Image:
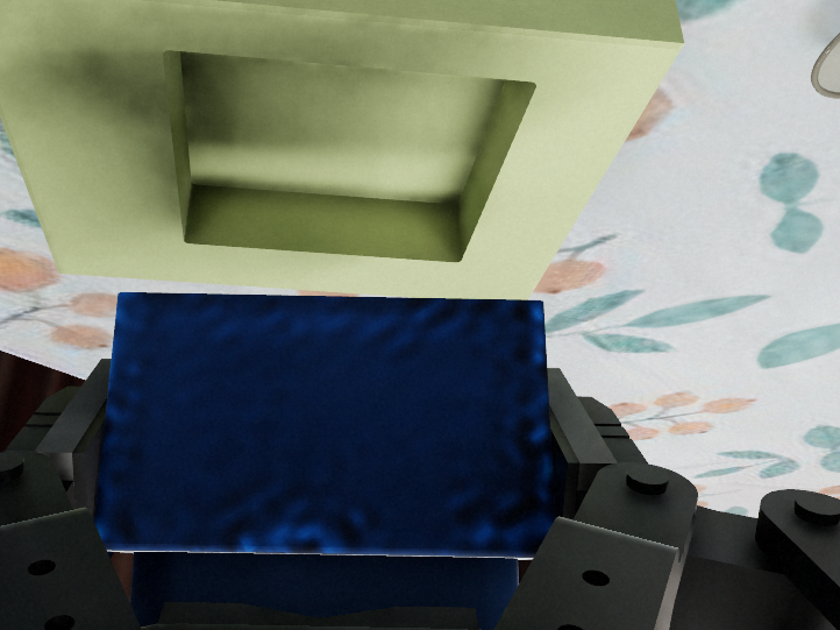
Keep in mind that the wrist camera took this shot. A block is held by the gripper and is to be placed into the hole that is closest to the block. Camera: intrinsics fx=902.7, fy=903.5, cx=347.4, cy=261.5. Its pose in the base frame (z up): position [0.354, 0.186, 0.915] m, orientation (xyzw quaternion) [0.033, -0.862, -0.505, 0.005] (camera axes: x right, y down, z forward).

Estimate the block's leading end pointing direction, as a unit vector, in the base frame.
[0.02, -0.18, -0.98]
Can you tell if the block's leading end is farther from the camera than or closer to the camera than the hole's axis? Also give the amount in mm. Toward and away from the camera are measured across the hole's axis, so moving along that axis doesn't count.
0 mm
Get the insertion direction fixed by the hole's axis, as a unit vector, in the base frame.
[0.00, 0.00, -1.00]
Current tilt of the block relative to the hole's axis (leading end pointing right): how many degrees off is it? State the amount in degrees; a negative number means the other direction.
-1
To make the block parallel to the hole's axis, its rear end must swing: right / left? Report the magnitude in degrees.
1 degree left
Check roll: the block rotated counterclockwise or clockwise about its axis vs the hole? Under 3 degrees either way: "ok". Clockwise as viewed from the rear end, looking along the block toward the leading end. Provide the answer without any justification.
Counterclockwise
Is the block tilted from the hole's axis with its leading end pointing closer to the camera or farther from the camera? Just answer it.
Closer
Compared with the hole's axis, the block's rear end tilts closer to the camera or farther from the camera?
Farther
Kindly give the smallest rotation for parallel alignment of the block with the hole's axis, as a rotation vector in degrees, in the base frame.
[10, 1, 0]
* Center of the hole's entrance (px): (336,174)
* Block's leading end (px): (331,346)
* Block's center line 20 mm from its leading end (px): (329,459)
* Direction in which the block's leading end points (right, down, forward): [0.02, -0.95, 0.32]
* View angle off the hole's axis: 55 degrees
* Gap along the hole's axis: 38 mm
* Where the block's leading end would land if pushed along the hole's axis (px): (338,172)
